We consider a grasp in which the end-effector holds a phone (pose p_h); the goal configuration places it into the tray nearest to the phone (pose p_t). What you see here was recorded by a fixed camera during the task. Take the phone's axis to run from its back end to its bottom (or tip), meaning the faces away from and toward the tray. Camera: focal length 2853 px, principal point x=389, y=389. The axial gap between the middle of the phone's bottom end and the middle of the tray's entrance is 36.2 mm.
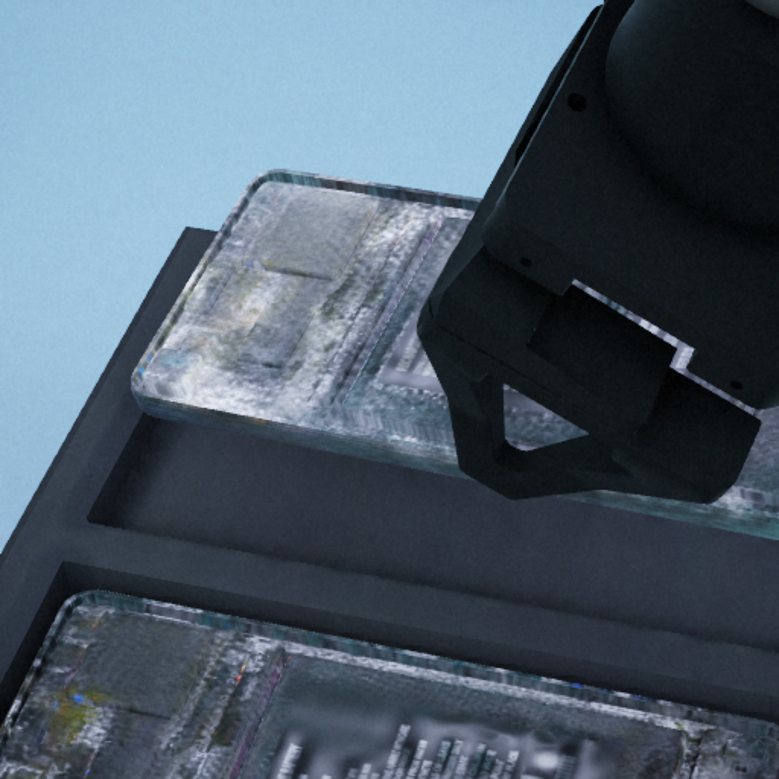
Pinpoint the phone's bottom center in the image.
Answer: x=515, y=350
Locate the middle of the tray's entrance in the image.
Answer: x=514, y=463
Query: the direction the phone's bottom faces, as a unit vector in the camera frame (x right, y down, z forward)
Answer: [0.24, 0.65, 0.72]
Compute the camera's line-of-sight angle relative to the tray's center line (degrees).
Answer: 44
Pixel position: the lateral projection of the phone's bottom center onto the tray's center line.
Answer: x=513, y=350
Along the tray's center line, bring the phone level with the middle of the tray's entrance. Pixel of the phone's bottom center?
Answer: x=516, y=463
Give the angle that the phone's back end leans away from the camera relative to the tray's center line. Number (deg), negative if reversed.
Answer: -4
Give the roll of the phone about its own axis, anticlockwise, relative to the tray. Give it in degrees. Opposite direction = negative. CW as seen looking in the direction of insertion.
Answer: -9
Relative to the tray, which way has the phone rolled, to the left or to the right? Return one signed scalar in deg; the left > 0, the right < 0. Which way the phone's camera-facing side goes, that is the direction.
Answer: 9
